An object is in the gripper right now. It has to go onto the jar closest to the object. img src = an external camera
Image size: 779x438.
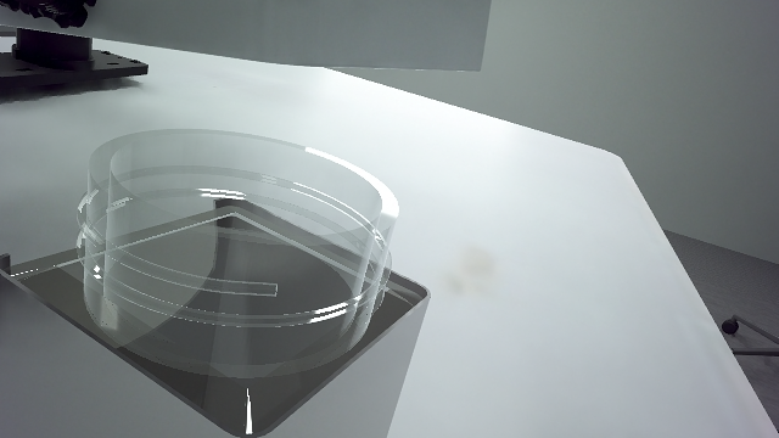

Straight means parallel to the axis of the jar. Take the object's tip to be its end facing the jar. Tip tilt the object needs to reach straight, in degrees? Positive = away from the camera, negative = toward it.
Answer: +5.8°
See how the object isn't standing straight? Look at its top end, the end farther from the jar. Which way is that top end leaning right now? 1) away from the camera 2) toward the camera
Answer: 1
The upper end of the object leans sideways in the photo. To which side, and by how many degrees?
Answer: Left, 6.7°
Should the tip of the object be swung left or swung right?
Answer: It should be swung left.
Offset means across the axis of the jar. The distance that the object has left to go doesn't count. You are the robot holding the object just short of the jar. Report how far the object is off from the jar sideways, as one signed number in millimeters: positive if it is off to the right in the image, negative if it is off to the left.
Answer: -3.1 mm
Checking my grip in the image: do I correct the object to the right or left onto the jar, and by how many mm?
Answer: Right, 3.1 mm
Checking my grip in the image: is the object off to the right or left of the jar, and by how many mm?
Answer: Left, 3.1 mm
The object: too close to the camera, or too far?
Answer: Too far
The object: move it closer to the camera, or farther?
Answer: Closer
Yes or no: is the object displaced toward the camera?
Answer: No
